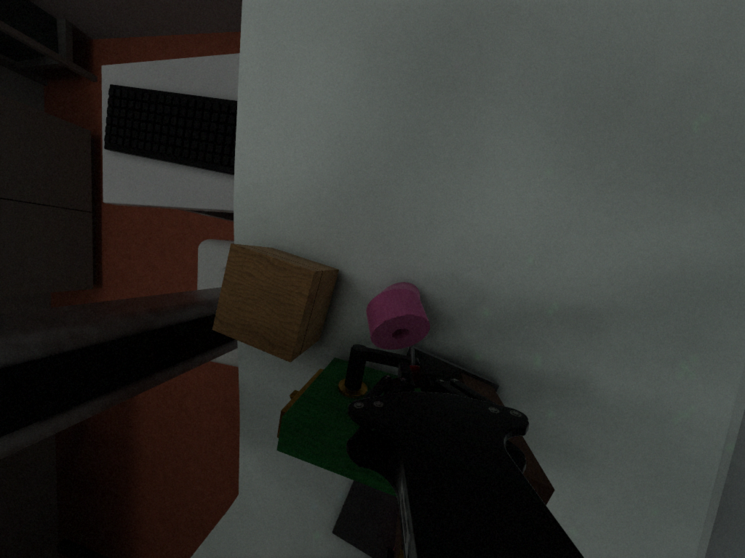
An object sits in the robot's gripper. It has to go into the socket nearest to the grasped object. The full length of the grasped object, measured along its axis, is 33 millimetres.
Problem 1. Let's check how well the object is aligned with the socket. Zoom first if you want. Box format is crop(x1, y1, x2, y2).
crop(340, 300, 440, 400)
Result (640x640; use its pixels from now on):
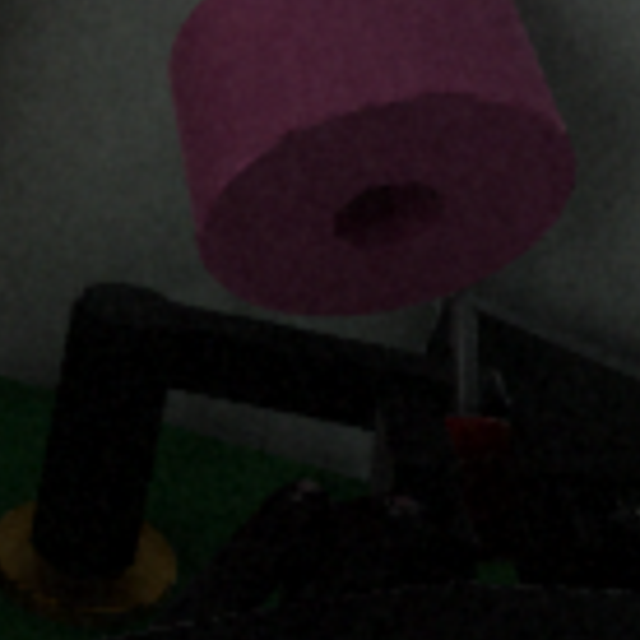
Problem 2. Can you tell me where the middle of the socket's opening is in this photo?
(389, 216)
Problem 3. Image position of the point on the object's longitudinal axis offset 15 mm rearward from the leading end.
(465, 406)
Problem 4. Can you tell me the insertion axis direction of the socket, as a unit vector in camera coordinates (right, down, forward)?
[-0.16, -0.68, 0.72]
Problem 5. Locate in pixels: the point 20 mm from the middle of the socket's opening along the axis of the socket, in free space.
(426, 346)
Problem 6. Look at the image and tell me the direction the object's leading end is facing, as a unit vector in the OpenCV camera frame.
[0.05, -0.86, 0.50]
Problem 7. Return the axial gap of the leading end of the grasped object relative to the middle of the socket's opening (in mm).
13.4
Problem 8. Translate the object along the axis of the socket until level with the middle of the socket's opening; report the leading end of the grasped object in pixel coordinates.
(434, 204)
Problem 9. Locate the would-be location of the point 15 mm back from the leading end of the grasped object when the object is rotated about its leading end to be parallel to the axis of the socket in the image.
(494, 394)
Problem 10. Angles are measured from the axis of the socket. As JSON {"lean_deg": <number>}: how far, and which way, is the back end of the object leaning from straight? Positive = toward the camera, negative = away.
{"lean_deg": -13.3}
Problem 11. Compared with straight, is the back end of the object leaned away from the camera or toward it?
Away from the camera
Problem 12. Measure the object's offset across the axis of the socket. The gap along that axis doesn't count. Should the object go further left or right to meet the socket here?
left
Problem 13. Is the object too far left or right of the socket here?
right
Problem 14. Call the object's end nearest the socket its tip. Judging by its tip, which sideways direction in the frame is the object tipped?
Right
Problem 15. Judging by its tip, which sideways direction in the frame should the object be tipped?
Left
